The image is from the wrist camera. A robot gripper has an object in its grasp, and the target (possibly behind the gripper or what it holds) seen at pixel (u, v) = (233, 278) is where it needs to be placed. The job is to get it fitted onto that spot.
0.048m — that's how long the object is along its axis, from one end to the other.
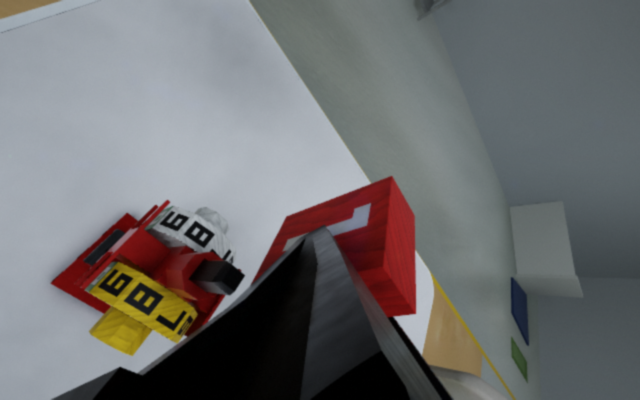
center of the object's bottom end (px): (283, 267)
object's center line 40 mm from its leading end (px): (378, 241)
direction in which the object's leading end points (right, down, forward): [-0.80, 0.32, 0.50]
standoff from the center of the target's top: 37.6 mm
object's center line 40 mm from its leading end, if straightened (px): (370, 269)
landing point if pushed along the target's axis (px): (233, 266)
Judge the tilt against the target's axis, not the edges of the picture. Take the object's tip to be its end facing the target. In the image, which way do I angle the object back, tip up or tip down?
Tip up
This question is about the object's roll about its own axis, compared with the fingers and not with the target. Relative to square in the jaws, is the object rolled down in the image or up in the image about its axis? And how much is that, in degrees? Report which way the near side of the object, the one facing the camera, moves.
down, 1 degree
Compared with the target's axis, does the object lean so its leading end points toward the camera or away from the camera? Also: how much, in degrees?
toward, 9 degrees
